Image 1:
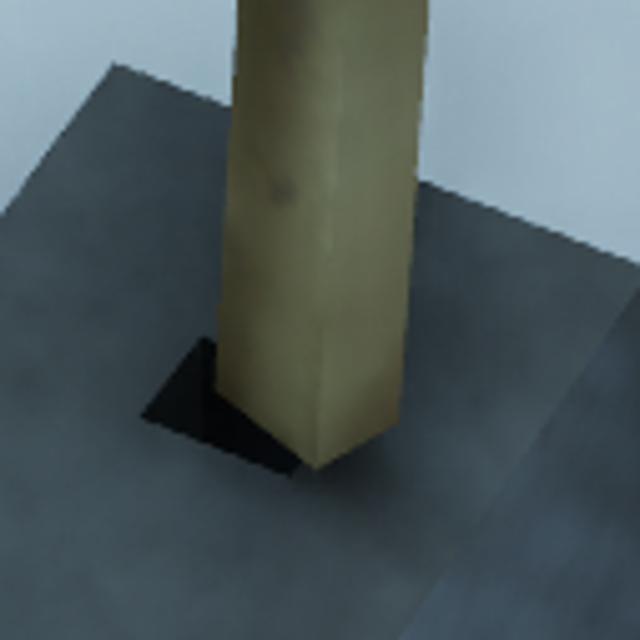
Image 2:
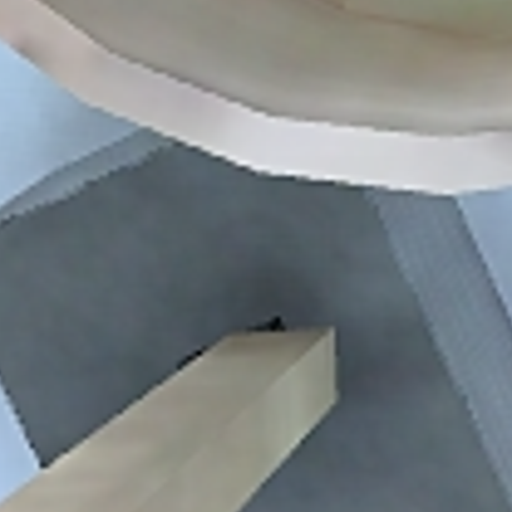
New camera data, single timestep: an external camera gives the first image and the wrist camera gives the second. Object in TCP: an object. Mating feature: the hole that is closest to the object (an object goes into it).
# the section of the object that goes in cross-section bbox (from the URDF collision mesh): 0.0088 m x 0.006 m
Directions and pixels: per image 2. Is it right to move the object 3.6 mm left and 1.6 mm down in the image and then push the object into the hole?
Not yet. Tilt the object's back end 4.7° down in the image, pivoting on its leading end. Roll it 20.2° counterclockwise, as seen from its back end. Then make that move, and push it straight in.

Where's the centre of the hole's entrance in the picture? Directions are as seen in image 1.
[245, 406]

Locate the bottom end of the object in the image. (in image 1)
[306, 407]

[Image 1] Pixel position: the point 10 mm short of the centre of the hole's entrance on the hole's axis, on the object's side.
[243, 287]

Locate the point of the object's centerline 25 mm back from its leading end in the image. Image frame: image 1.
[326, 81]

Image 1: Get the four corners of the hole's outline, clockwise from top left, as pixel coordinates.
[198, 334], [352, 394], [293, 479], [138, 417]

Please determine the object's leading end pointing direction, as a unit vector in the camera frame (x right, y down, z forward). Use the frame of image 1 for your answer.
[-0.02, 0.70, 0.71]

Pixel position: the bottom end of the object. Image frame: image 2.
[284, 366]

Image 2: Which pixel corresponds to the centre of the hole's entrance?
[243, 377]

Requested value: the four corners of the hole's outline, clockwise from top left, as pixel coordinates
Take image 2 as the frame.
[172, 362], [279, 316], [315, 392], [208, 437]

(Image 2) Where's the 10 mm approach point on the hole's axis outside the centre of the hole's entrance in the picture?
[224, 406]

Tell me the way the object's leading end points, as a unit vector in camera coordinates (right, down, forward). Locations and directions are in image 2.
[0.27, -0.17, 0.95]

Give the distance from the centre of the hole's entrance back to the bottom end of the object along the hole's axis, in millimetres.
2.1 mm

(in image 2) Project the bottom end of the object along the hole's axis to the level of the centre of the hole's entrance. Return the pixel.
[287, 360]

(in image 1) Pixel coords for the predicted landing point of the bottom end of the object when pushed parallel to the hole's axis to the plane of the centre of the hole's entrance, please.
[306, 432]
